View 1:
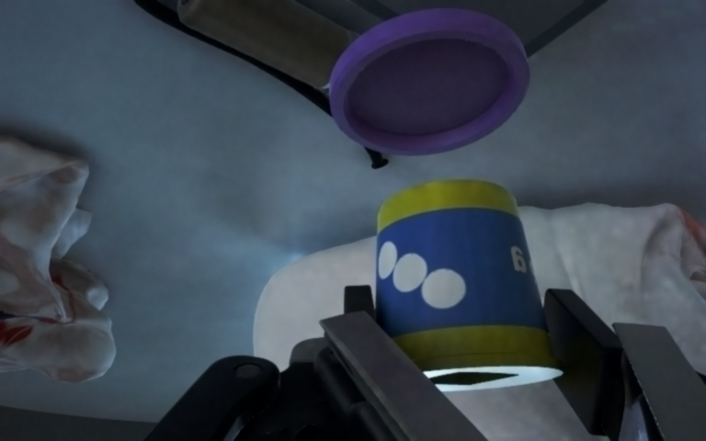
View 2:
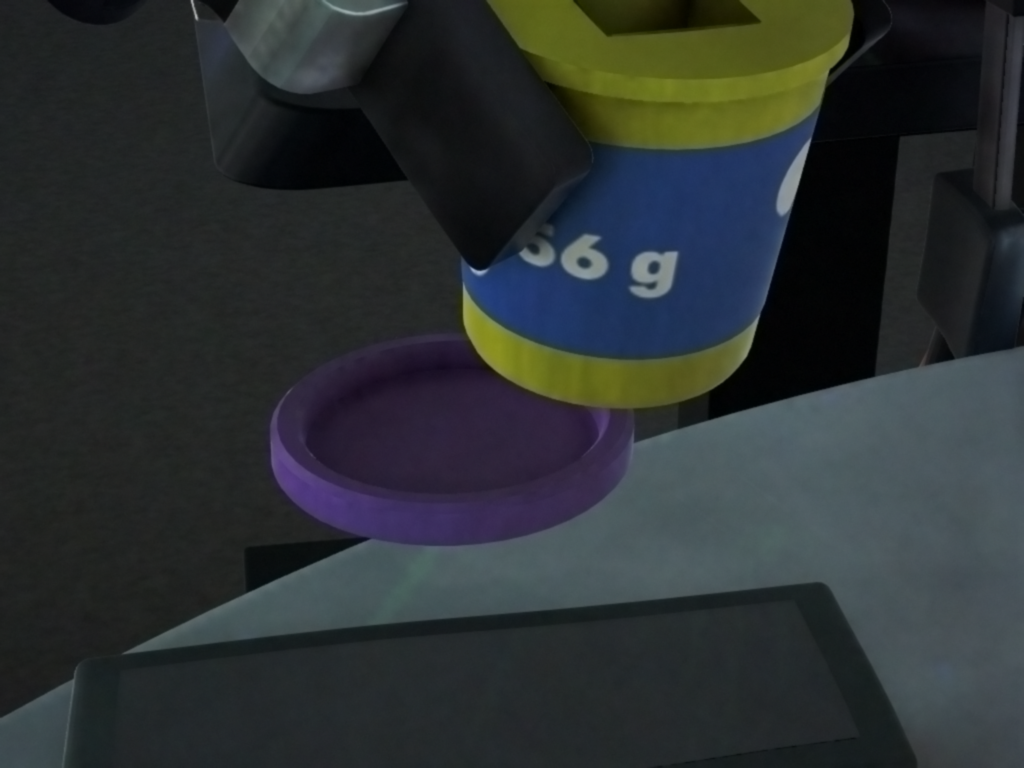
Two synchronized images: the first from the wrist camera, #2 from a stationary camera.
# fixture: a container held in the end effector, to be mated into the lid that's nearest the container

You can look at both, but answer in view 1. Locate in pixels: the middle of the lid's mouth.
(428, 100)
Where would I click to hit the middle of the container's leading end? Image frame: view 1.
(445, 207)
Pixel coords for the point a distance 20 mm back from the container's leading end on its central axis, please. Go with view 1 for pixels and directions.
(452, 276)
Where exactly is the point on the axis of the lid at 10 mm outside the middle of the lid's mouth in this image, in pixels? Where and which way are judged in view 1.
(433, 132)
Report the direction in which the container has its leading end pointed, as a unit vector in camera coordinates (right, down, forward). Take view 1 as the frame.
[-0.04, -0.93, 0.37]
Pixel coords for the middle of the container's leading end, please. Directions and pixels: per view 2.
(606, 330)
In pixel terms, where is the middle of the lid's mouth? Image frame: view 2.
(451, 412)
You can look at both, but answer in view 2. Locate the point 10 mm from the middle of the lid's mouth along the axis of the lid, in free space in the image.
(448, 347)
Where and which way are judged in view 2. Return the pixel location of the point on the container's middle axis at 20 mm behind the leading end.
(620, 193)
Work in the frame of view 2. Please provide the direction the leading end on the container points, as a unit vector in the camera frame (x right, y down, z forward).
[-0.06, 0.84, 0.54]
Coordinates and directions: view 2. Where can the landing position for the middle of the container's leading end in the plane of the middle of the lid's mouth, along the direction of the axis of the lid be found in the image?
(606, 454)
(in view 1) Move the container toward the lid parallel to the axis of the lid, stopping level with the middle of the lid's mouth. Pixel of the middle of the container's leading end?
(437, 153)
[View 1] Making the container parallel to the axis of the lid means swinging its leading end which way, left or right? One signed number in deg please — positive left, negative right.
2
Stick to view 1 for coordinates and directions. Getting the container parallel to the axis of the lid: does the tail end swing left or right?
Right
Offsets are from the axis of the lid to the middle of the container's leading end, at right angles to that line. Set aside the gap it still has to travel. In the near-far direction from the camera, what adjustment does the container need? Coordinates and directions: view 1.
Move it nearer the camera.
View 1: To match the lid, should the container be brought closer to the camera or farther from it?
Closer
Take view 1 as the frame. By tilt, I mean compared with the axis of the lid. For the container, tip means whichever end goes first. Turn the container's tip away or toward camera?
away
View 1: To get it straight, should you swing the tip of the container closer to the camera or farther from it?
farther
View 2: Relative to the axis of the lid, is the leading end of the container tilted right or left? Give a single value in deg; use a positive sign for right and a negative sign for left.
-4
